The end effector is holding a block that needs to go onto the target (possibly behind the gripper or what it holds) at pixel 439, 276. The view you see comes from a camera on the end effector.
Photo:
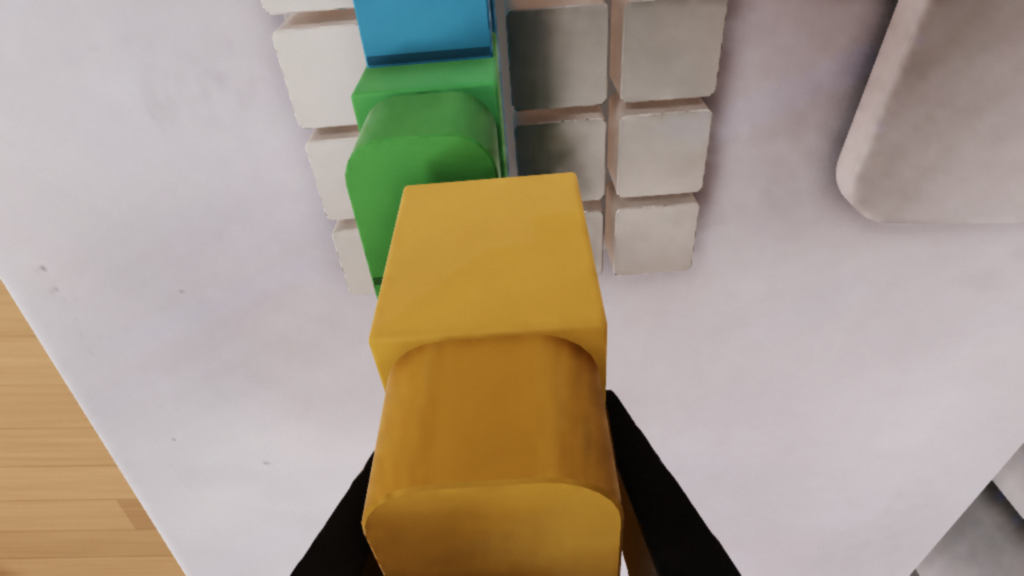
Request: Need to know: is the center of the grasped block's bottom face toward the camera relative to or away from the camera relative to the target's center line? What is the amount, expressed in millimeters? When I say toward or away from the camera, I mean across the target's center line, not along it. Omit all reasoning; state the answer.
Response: away, 5 mm

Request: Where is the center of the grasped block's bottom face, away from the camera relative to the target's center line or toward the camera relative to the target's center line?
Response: away

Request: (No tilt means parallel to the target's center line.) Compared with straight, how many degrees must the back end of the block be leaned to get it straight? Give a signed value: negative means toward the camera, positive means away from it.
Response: -2°

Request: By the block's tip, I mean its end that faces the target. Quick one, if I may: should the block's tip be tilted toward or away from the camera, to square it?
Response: Away

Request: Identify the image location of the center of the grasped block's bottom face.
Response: [505, 312]

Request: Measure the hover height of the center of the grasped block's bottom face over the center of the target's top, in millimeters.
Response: 5 mm

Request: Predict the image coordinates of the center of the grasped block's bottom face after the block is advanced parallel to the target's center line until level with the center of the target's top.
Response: [505, 298]

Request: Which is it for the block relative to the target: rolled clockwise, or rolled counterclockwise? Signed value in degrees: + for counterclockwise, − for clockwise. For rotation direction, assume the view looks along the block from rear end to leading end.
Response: 1

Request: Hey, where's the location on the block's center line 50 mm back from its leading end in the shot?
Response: [507, 557]

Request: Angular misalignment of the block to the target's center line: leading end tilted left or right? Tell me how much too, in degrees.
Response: right, 1°

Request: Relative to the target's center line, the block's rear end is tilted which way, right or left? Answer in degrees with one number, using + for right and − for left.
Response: -1

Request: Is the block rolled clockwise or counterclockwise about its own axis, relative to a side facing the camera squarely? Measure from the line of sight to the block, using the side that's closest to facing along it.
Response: counterclockwise
